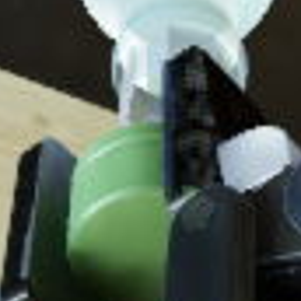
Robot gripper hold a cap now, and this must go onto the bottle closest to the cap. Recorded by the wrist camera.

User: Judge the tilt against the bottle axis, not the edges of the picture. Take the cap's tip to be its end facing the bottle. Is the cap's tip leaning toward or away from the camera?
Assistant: It's leaning toward the camera.

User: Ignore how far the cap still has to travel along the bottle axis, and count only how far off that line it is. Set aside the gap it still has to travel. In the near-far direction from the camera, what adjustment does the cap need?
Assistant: Move it nearer the camera.

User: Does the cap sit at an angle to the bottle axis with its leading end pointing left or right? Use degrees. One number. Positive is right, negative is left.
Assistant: -1
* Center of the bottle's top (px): (180, 111)
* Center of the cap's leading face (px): (154, 187)
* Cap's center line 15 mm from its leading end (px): (154, 252)
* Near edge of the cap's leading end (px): (153, 121)
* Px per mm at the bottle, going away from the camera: 4.9
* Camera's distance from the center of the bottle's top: 20.2 cm
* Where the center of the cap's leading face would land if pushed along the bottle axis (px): (155, 136)
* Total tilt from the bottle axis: 6°
